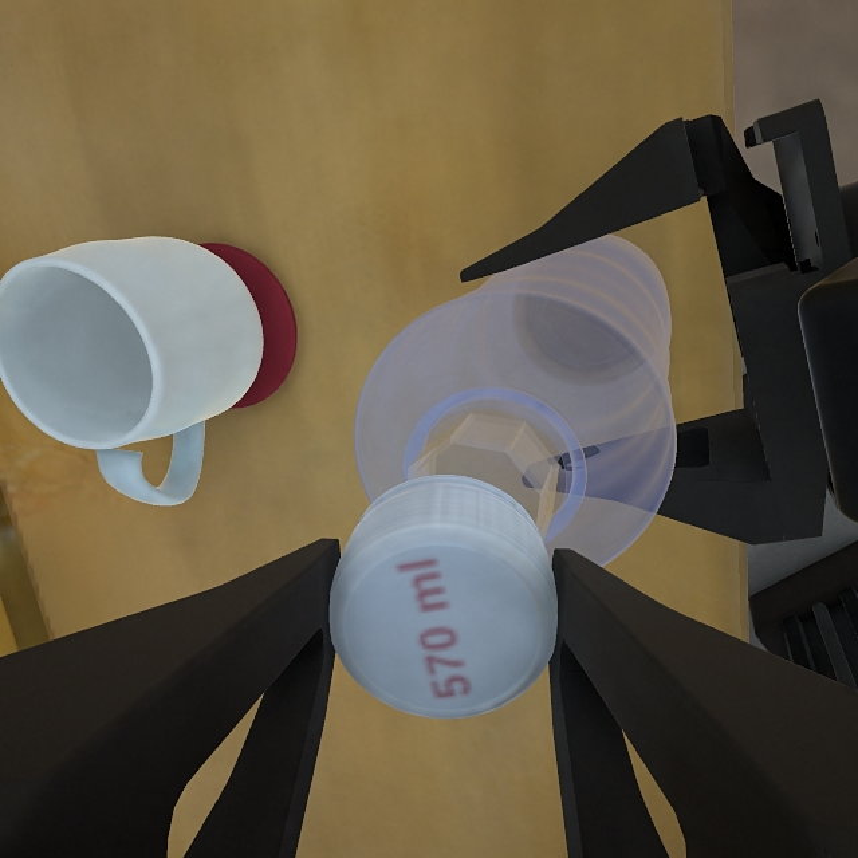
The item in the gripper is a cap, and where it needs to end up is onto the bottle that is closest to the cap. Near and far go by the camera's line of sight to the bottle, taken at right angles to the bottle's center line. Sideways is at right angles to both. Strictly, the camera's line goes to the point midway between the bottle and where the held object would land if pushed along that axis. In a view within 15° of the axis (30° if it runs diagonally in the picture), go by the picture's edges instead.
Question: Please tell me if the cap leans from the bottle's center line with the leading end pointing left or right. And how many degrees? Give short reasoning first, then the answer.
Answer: Leading end at [446, 562]
10 mm back along its center line: [444, 597]
If it were straight, that would be at [429, 593]
The difference has a component of 14.7 px right
At about 6.68 px/mm, that's 14.7 / 6.68 = 2.2 mm
Its tail end leans asin(2.2 / 10) = 13° that way, so its leading end points left
=> 13° left
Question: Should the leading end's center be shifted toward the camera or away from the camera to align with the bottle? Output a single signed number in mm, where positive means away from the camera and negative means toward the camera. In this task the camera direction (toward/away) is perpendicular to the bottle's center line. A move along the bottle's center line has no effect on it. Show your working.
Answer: Leading end at [446, 562], bottle at [473, 508]
Gap along the axis ≈ 15.5 mm
Pushed straight on, it lands at [469, 522]
Its miss has a component of 14.8 px away from the camera
Scale that way ≈ 4.88 px/mm
Offset = 14.8 / 4.88 = 3.0 mm
=> -3.0
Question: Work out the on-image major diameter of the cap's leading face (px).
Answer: 197
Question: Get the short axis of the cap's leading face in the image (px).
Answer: 171
